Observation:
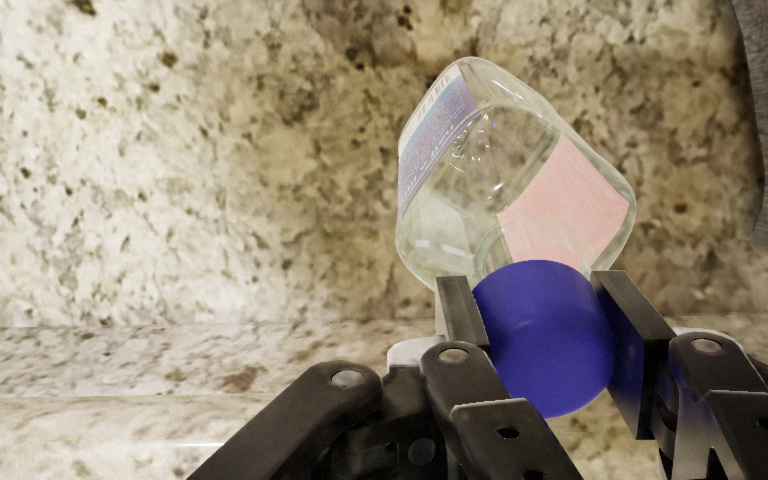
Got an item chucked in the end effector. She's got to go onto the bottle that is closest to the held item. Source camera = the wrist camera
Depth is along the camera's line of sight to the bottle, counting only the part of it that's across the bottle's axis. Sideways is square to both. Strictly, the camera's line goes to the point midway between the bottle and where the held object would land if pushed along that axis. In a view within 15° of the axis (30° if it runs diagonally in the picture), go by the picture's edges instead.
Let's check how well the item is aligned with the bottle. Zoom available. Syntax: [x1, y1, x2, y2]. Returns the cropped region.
[410, 180, 640, 410]
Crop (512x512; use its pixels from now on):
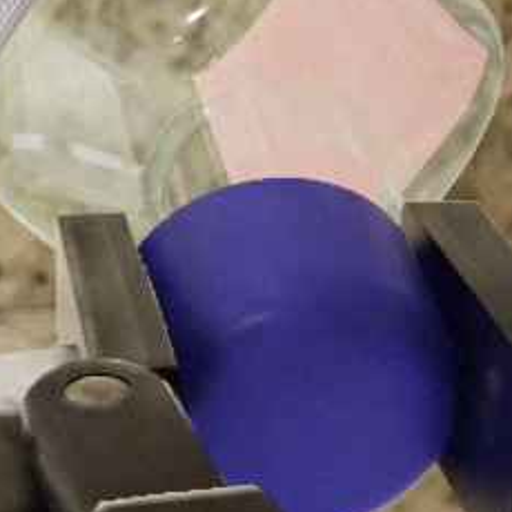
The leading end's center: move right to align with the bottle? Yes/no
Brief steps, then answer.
Leading end at x=265, y=302, bottle at x=295, y=254
Gap along the axis ≈ 8.7 mm
Pushed straight on, it lands at x=253, y=265
Its miss has a component of 43.4 px left
Scale that way ≈ 9.4 px/mm
Offset = 43.4 / 9.4 = 4.6 mm
Answer: Yes
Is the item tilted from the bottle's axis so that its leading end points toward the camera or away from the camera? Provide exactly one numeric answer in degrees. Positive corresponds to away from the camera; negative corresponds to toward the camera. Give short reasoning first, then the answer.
Leading end at x=265, y=302
20 mm back along its center line: x=306, y=434
If it were straight, that would be at x=301, y=402
The difference has a component of 34.0 px away from the camera
At about 9.41 px/mm, that's 34.0 / 9.41 = 3.6 mm
Its back end leans asin(3.6 / 20) = 10° that way, so its leading end points toward the camera
Answer: -10
